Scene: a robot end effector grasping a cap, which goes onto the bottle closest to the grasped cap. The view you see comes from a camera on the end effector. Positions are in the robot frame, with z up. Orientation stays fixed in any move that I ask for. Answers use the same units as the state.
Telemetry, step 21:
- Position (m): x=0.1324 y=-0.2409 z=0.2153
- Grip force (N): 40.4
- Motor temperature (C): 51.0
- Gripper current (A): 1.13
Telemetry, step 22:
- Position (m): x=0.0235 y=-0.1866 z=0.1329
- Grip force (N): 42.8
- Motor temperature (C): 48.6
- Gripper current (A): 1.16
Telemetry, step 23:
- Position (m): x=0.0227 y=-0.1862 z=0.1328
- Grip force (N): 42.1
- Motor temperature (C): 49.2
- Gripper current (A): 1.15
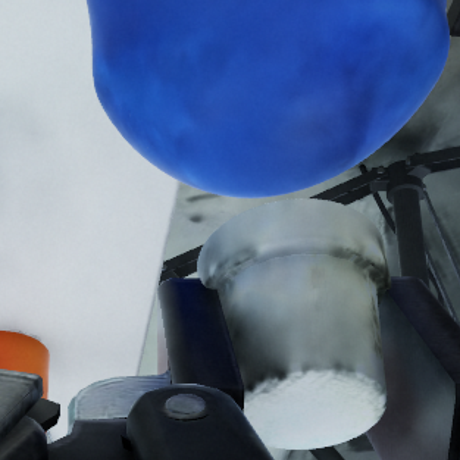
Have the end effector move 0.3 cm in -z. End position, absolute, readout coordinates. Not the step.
x=0.0227 y=-0.1862 z=0.1298
